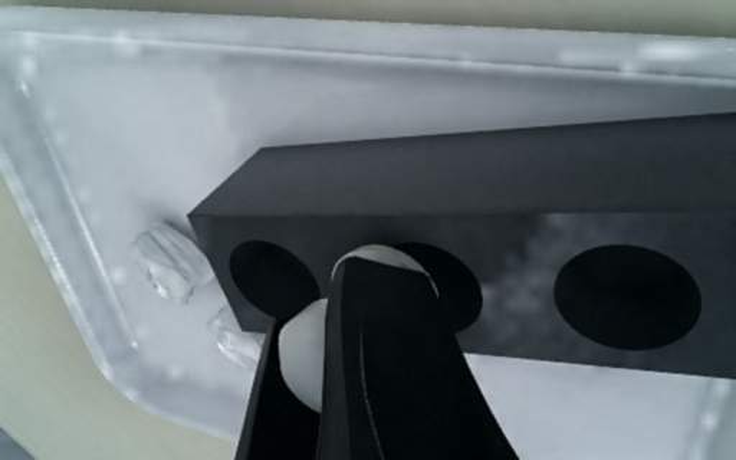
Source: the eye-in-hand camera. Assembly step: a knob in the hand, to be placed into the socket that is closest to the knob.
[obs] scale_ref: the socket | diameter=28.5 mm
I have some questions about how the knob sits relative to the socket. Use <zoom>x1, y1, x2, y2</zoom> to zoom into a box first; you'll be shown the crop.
<zoom>250, 130, 530, 410</zoom>
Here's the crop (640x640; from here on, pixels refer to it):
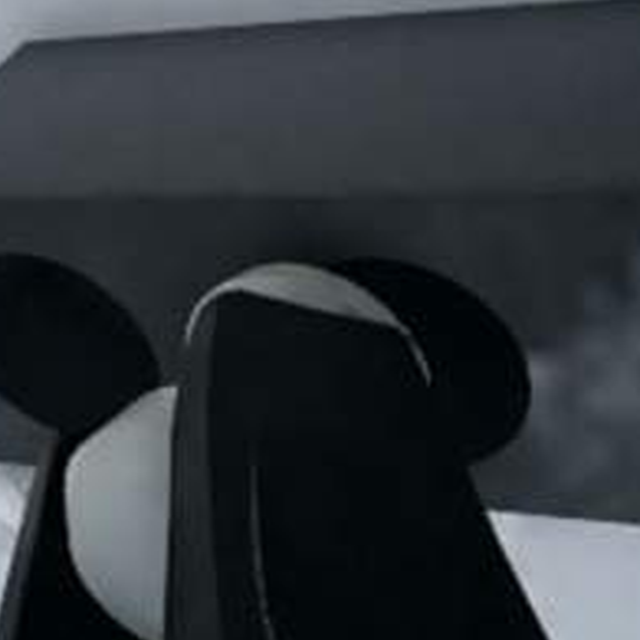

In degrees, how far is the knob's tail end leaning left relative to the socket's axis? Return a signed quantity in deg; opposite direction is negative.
6

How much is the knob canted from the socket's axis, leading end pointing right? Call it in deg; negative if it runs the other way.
6
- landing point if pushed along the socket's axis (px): [330, 346]
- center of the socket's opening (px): [398, 367]
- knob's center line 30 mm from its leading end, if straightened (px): [199, 577]

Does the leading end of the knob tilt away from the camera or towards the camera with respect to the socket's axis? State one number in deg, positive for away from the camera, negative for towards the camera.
0
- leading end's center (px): [318, 367]
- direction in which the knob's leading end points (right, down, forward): [0.47, -0.51, 0.72]
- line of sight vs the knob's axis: 47°
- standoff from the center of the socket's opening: 3.6 mm
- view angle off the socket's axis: 45°
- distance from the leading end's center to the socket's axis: 7.8 mm
